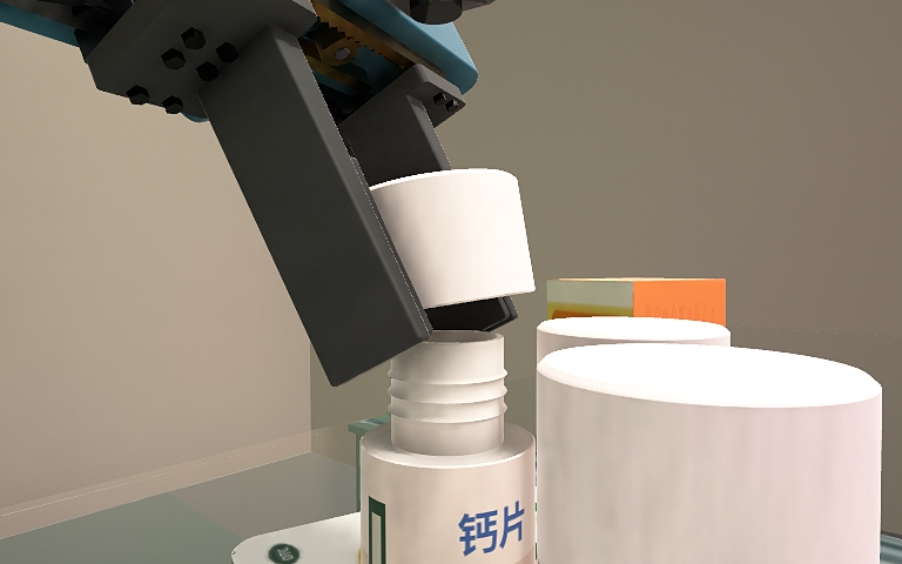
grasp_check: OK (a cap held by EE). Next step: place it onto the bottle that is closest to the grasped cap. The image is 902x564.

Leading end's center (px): [448, 304]
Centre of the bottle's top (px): [447, 336]
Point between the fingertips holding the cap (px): [437, 344]
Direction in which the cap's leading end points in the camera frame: [0.16, 0.99, -0.04]
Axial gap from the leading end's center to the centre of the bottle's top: 7 mm
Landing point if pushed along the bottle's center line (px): [448, 335]
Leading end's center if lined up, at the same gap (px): [446, 304]
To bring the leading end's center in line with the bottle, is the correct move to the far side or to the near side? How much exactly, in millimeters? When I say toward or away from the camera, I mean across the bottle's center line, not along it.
Hard to tell from this view: probably between 9 mm to the near side and 2 mm to the far side. I'd look again from closer, or from another side.
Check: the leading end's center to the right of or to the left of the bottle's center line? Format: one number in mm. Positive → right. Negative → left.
0
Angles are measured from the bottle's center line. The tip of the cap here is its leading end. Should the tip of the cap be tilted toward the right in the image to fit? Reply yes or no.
no
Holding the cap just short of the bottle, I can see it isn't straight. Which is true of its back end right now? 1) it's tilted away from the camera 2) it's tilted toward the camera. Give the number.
1
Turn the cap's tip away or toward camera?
away
